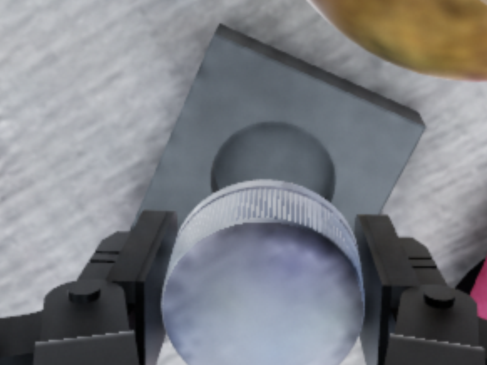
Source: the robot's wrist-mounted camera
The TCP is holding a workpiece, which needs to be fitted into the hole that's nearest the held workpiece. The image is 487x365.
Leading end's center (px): (266, 264)
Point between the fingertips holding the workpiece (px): (265, 264)
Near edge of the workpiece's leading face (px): (274, 179)
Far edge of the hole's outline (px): (267, 237)
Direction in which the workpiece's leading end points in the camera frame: [-0.01, -0.30, 0.95]
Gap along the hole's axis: 79 mm
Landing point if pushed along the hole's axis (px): (277, 140)
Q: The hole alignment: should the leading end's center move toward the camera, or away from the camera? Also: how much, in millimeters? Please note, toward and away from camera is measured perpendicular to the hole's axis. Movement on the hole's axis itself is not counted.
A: 14 mm away
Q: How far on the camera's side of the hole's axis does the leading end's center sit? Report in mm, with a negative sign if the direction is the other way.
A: 14
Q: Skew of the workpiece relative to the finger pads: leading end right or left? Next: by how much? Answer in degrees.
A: 1° right
